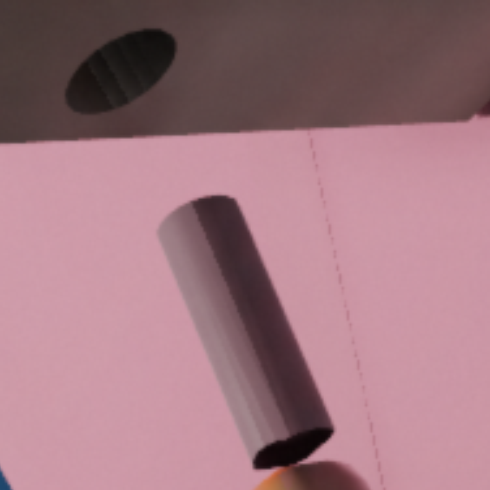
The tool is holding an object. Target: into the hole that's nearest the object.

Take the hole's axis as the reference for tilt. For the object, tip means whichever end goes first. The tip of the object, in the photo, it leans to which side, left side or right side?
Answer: right
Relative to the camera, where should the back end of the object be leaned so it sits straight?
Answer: Away from the camera
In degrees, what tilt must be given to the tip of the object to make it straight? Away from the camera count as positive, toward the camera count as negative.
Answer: -7.0°
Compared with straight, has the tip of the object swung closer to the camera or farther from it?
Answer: farther
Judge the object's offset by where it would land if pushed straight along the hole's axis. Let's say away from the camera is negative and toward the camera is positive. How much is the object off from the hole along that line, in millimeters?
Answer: -7.4 mm
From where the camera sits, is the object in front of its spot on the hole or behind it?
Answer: behind
